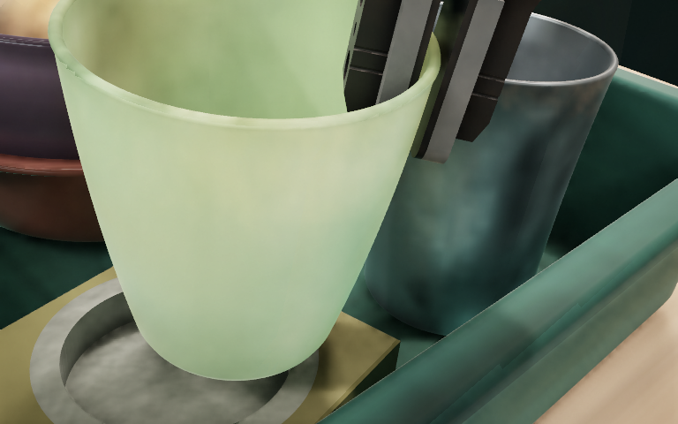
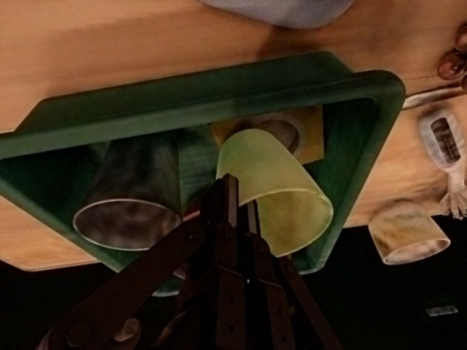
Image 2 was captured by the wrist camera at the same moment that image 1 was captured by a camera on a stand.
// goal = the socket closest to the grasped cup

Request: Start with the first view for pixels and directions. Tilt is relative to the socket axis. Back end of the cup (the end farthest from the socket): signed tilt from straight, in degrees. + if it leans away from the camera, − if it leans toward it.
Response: -6°

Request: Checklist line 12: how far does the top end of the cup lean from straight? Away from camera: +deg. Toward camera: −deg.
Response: -6°

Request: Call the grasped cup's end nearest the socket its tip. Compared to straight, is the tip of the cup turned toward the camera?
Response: No

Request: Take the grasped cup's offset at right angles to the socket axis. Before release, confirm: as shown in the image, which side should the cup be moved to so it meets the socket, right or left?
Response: Left

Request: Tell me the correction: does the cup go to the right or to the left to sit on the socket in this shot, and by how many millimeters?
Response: To the left, 14.7 millimeters

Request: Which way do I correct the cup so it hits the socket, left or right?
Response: left

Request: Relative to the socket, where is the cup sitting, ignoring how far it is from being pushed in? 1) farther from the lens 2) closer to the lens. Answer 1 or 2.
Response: 1
